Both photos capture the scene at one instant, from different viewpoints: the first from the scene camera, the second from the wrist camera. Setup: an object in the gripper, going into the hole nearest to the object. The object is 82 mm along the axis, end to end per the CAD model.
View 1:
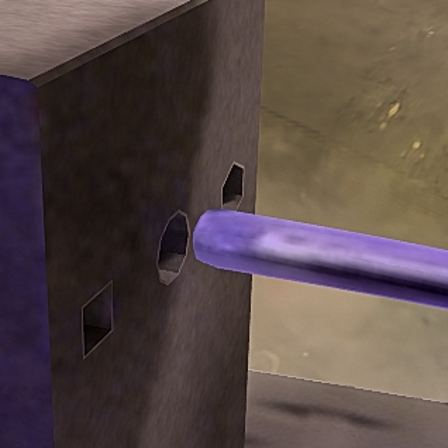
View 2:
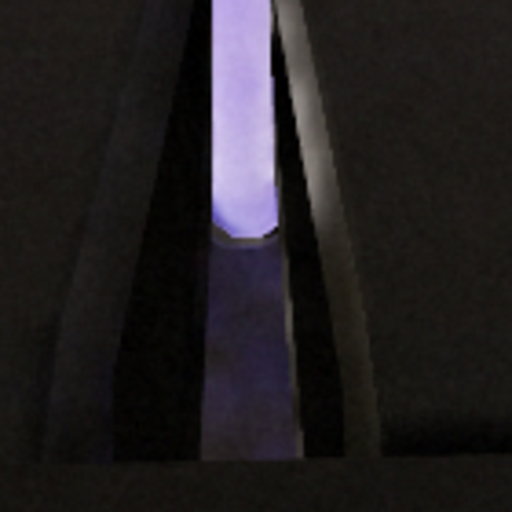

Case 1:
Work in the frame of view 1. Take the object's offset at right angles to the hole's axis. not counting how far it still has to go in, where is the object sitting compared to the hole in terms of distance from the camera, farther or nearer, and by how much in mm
nearer, 1.7 mm

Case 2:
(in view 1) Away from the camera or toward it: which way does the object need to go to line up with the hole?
away

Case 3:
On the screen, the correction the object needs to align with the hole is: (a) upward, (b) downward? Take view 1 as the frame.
(b) downward

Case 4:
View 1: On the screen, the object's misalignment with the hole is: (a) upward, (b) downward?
(a) upward
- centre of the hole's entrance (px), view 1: [173, 247]
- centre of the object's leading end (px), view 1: [197, 234]
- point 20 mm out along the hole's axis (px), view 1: [345, 281]
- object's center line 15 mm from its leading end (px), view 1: [327, 260]
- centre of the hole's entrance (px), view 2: [244, 191]
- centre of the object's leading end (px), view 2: [248, 204]
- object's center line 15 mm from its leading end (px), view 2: [242, 83]
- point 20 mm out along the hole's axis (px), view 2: [233, 31]
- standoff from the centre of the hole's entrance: 2.9 mm
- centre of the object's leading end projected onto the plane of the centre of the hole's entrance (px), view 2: [249, 226]
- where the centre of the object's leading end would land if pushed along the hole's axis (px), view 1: [172, 229]
